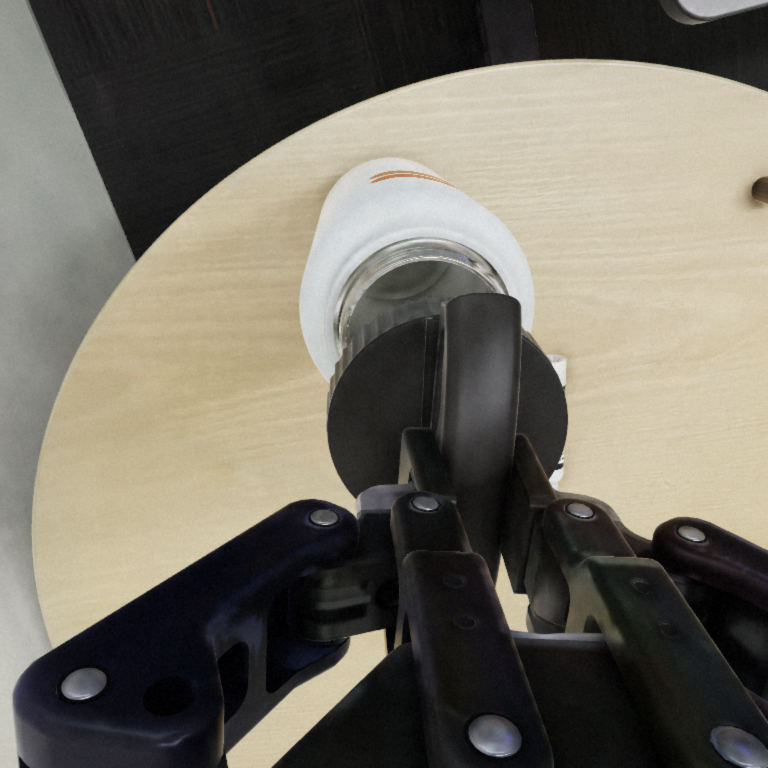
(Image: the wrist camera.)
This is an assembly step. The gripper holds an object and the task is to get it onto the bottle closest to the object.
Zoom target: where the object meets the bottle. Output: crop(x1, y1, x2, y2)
crop(100, 130, 570, 600)
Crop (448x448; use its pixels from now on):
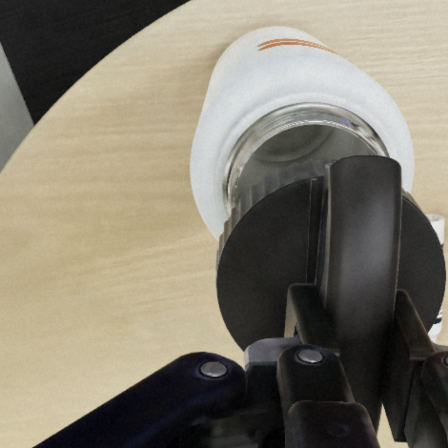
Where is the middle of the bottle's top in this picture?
[312, 201]
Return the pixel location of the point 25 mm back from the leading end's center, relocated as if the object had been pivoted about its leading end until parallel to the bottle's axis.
[334, 295]
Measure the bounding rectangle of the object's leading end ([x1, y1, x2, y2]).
[216, 157, 430, 355]
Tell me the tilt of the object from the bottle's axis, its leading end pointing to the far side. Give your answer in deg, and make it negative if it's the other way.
1
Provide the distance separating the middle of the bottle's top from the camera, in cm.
23.6 cm
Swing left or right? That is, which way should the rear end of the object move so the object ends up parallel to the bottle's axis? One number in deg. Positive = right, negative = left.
0
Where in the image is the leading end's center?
[324, 261]
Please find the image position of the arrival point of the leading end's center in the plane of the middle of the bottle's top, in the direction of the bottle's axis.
[315, 234]
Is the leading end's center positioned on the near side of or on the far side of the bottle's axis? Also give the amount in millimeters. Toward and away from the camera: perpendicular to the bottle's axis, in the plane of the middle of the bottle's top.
Far side, 12 mm
